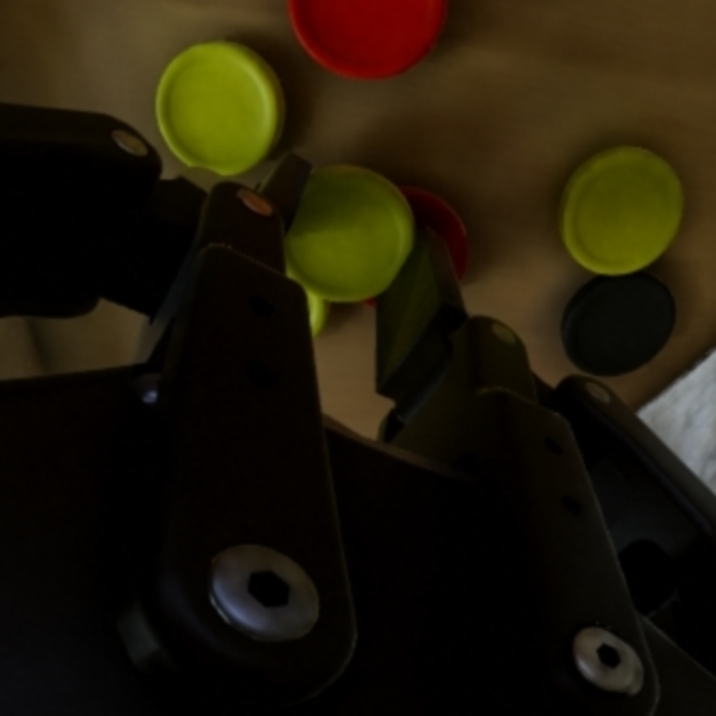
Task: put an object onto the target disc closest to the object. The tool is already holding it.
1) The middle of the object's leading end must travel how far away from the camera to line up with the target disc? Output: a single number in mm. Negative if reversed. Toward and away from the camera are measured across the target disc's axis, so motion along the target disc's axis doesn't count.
4
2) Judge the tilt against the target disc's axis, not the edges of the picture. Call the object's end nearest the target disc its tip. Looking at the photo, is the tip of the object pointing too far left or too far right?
It's pointing too far left.
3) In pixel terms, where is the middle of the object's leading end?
(344, 231)
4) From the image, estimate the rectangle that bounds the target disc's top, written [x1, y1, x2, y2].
[332, 192, 467, 314]
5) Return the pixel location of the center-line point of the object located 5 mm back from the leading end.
(343, 239)
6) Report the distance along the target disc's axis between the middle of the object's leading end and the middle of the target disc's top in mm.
2 mm
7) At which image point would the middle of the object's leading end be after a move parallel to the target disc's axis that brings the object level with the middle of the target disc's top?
(345, 227)
